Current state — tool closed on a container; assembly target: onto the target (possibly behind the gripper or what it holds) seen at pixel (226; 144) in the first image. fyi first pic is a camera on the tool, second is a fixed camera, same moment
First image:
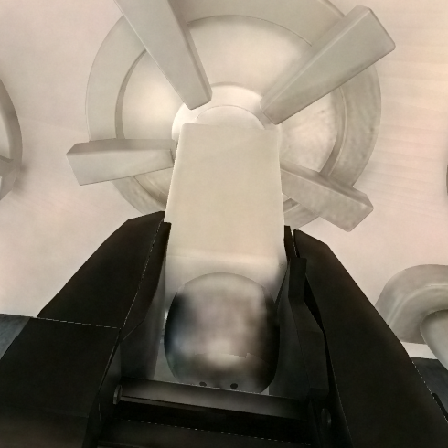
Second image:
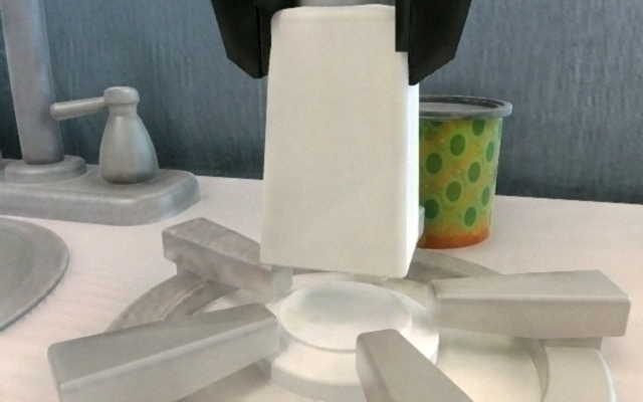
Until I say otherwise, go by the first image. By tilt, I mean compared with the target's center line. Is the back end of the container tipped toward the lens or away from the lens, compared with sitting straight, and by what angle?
Away from the lens, 4°
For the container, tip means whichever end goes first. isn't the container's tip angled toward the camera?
yes
